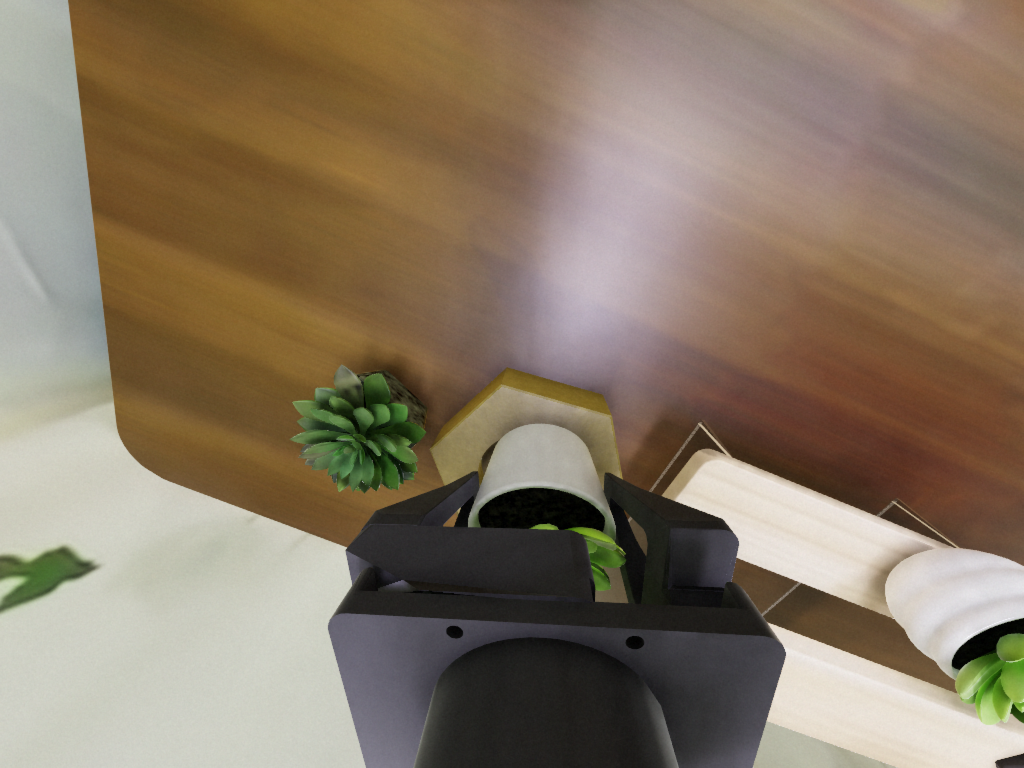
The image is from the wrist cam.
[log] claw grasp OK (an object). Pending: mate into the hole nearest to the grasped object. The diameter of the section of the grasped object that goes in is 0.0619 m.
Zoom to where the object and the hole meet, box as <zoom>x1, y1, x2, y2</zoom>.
<zoom>420, 340, 660, 580</zoom>
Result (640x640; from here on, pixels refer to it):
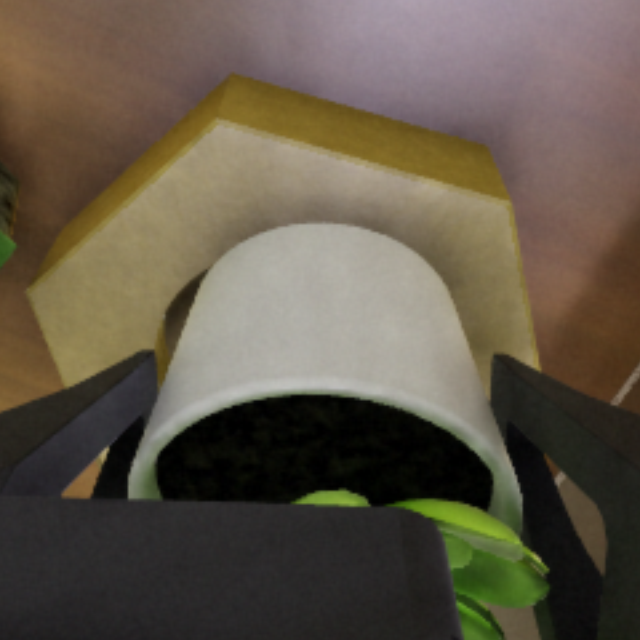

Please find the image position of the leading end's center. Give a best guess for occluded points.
(322, 322)

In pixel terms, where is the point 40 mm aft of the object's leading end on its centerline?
(321, 471)

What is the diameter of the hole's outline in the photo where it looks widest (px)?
275 px

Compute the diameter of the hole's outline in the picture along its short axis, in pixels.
223 px

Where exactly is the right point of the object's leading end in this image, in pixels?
(452, 330)

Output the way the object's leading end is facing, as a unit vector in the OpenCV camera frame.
[0.09, -0.49, 0.87]

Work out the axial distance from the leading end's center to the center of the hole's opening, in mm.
5.3 mm

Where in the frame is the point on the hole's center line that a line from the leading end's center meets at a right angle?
(288, 381)

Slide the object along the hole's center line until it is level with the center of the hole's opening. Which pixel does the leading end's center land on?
(322, 309)

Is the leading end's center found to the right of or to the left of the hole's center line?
right

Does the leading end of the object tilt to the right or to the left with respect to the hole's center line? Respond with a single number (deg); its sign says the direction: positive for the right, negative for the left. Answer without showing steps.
0

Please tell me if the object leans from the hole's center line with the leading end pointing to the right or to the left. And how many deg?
0°

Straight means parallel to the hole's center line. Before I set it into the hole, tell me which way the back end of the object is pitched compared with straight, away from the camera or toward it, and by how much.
Away from the camera by 8°

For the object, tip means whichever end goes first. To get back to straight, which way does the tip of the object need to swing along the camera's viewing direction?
Away from the camera

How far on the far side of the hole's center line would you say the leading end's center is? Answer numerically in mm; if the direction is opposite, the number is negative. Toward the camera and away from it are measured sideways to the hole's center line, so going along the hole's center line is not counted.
-17.6

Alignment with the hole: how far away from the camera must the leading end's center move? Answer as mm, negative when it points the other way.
+17.6
